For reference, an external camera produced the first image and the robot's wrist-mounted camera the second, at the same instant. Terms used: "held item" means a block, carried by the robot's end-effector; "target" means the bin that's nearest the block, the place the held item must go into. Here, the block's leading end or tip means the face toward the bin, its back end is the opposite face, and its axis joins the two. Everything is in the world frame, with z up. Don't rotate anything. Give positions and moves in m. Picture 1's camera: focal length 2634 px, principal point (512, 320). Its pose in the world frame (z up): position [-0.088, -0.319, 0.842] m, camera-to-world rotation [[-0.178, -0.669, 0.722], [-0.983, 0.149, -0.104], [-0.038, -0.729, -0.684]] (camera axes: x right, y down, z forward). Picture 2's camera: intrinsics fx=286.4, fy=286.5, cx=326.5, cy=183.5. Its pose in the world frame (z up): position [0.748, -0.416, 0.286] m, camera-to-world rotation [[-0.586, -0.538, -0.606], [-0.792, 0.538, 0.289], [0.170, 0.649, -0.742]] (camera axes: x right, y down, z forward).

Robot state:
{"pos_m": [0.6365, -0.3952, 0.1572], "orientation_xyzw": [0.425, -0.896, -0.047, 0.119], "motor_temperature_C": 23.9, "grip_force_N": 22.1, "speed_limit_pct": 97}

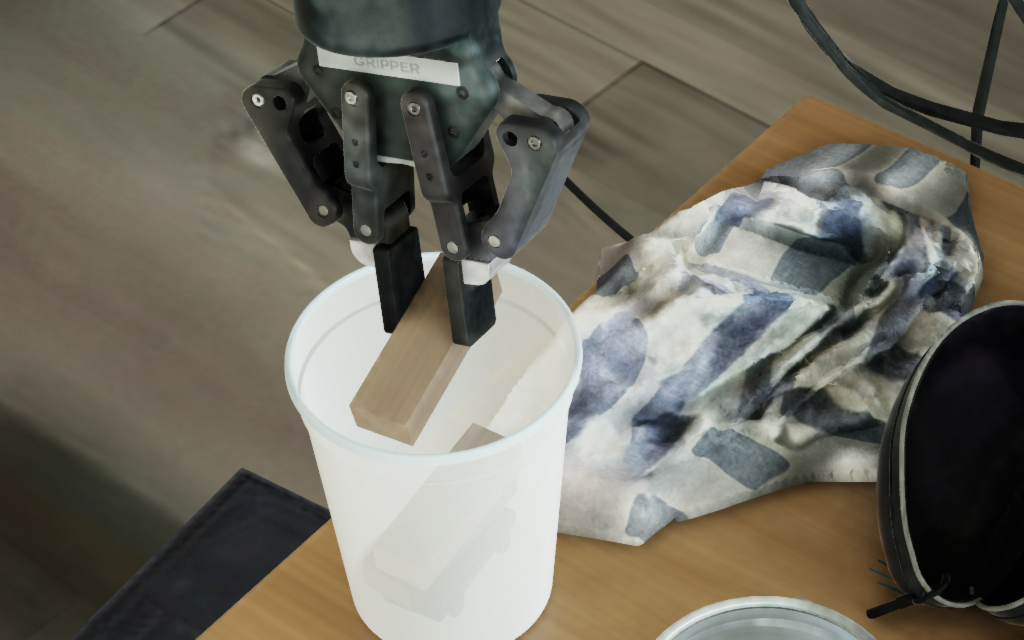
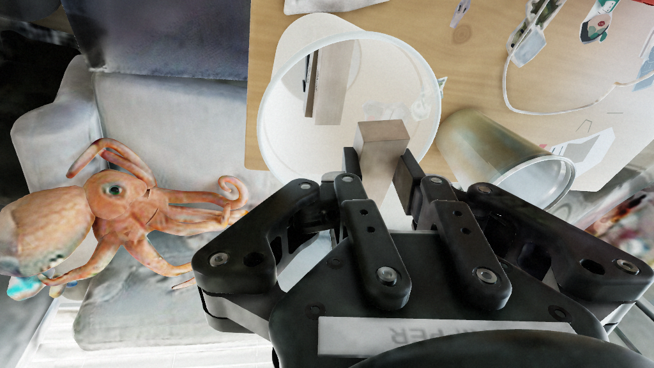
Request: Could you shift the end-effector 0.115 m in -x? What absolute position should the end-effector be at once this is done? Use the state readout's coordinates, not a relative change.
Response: [0.5215, -0.3952, 0.1572]

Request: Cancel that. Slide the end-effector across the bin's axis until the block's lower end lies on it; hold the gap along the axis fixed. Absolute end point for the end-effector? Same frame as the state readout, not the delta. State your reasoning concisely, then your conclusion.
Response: Now at [0.6365, -0.3952, 0.1572]
Move by [0.0166, -0.0028, 0.0000]
x: 0.6365 + 0.0166 = 0.6531
y: -0.3952 - 0.0028 = -0.3980
z: 0.1572 + 0.0000 = 0.1572
Final answer: [0.6531, -0.3980, 0.1572]
